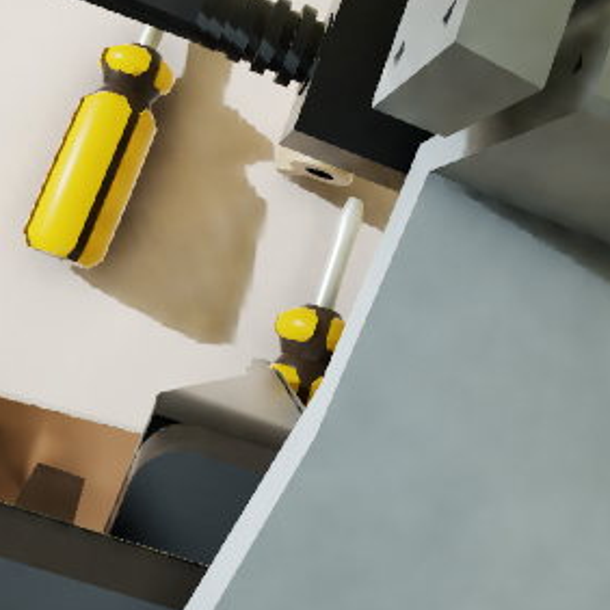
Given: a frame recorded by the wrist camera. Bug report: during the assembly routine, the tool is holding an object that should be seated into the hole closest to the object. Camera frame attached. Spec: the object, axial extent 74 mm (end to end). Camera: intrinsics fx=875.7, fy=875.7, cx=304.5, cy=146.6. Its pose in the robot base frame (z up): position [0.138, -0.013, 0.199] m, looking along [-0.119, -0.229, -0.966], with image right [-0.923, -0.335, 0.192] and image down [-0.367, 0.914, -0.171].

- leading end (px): (355,200)
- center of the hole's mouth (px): (319,173)
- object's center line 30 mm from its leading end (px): (315,335)
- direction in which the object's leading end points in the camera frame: [0.29, -0.89, 0.34]
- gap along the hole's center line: 3 mm
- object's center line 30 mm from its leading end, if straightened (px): (309,334)
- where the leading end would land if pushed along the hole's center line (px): (359,189)
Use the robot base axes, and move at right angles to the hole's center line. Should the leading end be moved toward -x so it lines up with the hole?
no
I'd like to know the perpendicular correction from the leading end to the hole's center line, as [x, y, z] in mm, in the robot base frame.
[9.4, 0.0, -0.1]
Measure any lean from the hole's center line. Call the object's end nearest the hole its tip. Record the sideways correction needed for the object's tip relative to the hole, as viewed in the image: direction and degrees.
Right, 2.1°
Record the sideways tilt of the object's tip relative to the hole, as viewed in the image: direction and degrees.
Left, 2.1°
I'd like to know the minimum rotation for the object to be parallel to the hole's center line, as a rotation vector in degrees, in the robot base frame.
[-7, 0, -1]
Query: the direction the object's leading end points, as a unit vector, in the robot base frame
[0.02, -0.99, -0.12]
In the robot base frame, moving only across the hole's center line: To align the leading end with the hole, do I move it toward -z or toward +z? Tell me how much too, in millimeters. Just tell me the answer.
0 mm
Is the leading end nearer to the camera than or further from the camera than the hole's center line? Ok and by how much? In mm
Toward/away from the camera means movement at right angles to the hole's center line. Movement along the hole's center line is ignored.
Unclear from this view: somewhere between 7 mm nearer and 3 mm further. I'd look again from closer, or from another side.
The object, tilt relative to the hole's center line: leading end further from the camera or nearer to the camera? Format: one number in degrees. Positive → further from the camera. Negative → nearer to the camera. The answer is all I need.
+6.5
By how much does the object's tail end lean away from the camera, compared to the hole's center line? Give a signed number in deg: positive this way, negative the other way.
-6.5
